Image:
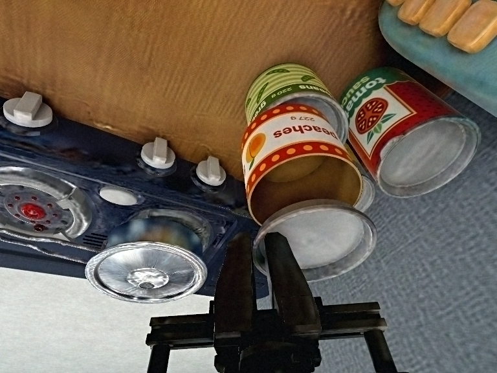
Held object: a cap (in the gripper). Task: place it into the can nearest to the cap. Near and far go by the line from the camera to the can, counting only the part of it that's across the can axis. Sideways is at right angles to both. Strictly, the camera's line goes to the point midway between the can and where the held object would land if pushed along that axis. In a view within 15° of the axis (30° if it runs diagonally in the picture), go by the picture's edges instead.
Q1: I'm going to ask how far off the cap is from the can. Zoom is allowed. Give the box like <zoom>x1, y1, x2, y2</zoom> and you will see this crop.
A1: <zoom>170, 90, 400, 320</zoom>
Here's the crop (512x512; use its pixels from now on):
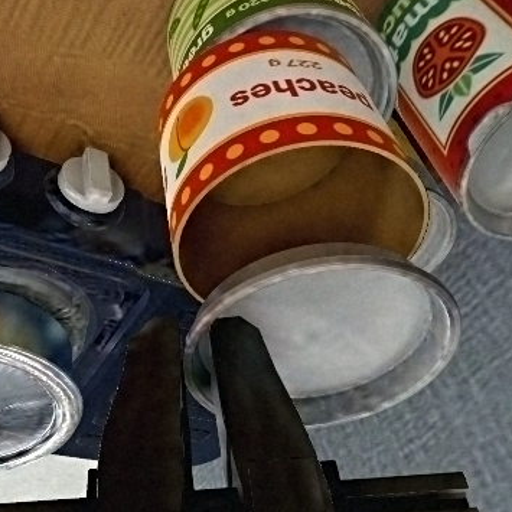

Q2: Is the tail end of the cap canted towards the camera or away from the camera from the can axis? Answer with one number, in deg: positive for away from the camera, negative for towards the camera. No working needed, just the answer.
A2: -2

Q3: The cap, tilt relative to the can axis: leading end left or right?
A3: Right

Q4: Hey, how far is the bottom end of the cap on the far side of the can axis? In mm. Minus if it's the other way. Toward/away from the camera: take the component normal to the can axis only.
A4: 12.4

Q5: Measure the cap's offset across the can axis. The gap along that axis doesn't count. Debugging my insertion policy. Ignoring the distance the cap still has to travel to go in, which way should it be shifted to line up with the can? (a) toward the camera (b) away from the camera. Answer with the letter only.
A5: a

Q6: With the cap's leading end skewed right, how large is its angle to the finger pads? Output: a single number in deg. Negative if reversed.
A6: -2
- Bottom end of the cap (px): (311, 327)
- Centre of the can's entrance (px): (300, 242)
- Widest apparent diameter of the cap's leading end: 247 px
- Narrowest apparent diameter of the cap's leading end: 146 px
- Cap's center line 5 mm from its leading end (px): (316, 344)
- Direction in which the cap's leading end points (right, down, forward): [-0.06, -0.67, 0.74]
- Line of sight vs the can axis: 49°
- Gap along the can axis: 16.9 mm
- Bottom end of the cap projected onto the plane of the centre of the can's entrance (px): (295, 276)
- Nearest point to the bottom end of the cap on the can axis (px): (318, 294)
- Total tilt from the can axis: 2°
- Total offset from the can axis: 13.1 mm
